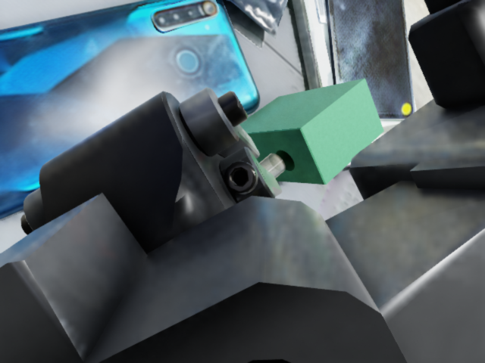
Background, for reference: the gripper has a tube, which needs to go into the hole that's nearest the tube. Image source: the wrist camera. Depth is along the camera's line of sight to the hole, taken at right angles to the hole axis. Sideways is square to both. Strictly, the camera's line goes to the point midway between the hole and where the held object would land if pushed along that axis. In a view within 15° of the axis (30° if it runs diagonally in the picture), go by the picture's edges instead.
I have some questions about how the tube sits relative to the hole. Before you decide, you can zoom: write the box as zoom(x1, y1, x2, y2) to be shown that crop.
zoom(220, 100, 320, 200)
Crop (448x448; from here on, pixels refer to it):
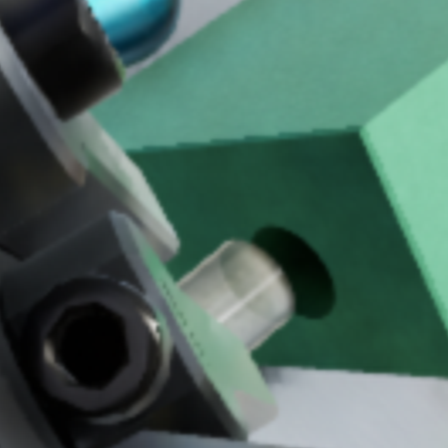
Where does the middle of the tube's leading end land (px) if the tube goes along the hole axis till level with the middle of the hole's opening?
[274, 267]
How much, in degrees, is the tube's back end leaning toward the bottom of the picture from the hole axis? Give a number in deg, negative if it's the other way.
1
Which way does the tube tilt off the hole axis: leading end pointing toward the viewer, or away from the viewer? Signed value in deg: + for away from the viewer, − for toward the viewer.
0
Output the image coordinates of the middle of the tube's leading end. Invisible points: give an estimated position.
[256, 281]
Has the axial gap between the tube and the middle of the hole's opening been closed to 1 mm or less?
no
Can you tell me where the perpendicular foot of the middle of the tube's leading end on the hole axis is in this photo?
[275, 287]
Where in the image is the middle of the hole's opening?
[292, 272]
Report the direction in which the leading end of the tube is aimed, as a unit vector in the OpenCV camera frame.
[0.69, -0.57, 0.45]
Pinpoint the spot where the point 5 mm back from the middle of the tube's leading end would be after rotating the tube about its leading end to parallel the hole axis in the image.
[226, 306]
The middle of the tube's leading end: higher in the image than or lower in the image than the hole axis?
higher
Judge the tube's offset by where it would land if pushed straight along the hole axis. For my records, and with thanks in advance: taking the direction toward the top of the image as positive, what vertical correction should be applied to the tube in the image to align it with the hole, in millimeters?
-1.7 mm
